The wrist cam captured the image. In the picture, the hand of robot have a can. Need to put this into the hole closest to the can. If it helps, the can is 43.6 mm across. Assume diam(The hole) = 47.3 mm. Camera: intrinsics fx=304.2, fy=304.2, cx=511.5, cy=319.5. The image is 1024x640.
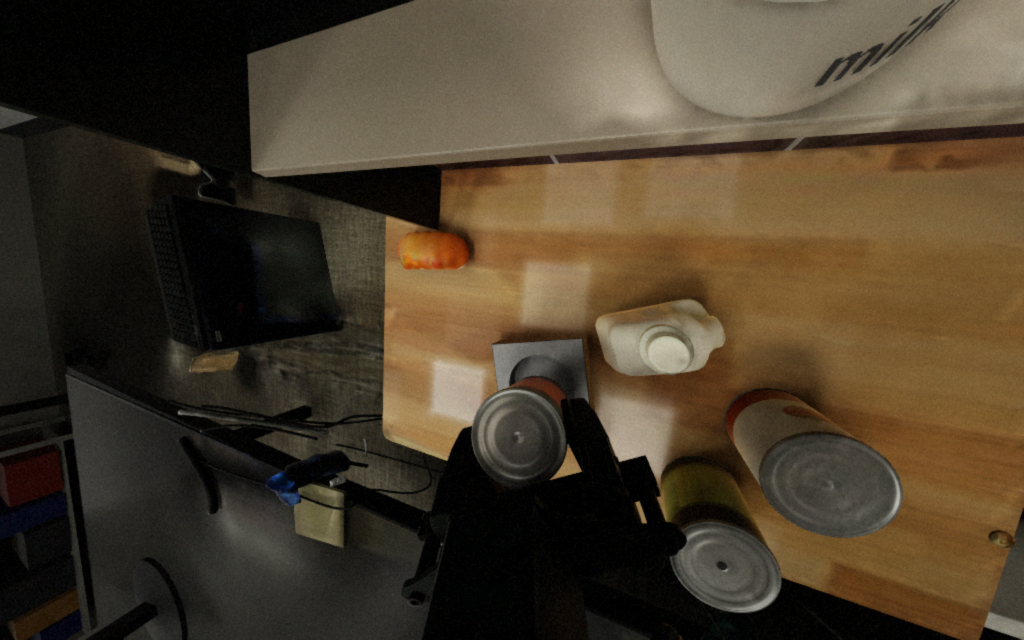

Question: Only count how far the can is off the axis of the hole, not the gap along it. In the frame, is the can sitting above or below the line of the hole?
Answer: Below
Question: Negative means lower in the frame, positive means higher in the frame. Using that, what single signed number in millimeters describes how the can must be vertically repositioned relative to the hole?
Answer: +8 mm
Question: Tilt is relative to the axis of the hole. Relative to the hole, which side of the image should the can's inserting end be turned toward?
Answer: Right
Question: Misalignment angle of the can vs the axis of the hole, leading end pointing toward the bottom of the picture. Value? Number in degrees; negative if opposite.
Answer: 10.9
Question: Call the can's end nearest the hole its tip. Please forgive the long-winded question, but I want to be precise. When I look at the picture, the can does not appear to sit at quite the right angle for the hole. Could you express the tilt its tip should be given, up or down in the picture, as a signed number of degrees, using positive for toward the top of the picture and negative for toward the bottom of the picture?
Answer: +10.9°
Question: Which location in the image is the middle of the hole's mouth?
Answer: (540,388)
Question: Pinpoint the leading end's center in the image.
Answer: (537,410)
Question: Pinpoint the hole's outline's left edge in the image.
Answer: (509,384)
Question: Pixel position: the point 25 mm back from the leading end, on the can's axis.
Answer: (530,419)
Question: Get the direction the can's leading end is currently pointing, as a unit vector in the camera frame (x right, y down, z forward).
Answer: [0.23, 0.09, 0.97]
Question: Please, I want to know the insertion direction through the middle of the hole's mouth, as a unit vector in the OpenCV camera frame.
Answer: [0.38, -0.10, 0.92]
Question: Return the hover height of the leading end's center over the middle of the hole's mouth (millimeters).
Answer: 20 mm
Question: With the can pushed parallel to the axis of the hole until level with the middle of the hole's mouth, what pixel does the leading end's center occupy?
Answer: (546,399)
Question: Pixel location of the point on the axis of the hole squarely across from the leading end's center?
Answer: (531,397)
